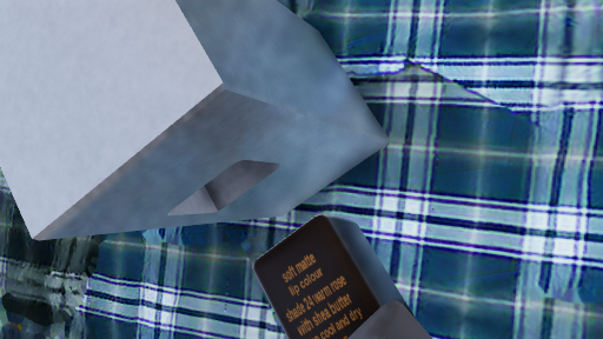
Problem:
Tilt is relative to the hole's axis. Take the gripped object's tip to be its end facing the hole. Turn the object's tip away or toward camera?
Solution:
toward
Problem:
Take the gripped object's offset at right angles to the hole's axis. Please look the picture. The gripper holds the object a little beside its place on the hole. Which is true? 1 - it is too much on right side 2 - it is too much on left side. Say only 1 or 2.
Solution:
1
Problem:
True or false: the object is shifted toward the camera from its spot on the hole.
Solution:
False
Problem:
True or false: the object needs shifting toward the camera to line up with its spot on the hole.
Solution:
True
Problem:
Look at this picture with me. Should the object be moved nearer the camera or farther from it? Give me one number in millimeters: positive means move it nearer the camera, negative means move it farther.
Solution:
+4.4 mm
